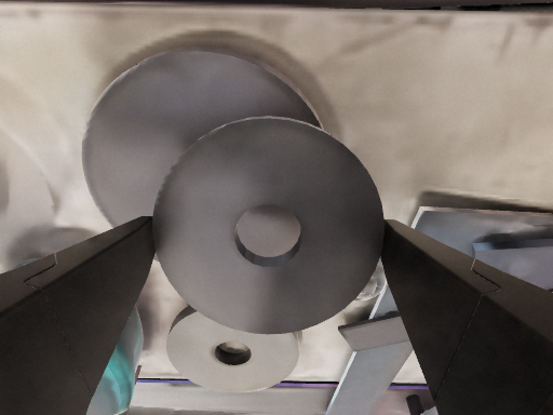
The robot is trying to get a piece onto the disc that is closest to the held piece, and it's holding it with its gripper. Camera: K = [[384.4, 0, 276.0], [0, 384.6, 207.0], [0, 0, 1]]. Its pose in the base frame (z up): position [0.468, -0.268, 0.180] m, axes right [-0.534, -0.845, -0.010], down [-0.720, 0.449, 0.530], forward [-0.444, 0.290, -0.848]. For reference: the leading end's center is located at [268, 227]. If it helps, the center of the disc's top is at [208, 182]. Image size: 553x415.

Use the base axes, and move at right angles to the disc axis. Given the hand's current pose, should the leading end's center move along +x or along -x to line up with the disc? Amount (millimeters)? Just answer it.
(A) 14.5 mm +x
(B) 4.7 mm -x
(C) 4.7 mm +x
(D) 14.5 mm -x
A
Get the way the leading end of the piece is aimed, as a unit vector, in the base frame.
[-0.20, 0.13, -0.97]
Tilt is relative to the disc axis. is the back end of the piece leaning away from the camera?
no
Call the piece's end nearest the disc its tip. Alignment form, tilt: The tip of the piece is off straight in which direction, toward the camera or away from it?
The tip is off straight by 13.5° away from the camera.
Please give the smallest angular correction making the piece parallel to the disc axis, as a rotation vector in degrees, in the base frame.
[-8, -11, 0]
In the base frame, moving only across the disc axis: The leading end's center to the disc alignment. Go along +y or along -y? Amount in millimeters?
+y, 20.4 mm
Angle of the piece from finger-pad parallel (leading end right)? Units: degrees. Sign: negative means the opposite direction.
0.1
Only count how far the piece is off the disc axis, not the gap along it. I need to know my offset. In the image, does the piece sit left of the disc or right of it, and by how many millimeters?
Right of it, 24.7 mm
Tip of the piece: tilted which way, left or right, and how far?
2.6° to the right
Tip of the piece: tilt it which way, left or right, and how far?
2.6° to the left
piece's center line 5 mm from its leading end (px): [268, 233]
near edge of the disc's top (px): [226, 54]
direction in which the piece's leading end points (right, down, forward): [0.00, -0.31, 0.95]
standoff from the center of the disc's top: 29.6 mm
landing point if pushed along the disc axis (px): [270, 185]
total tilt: 13.7°
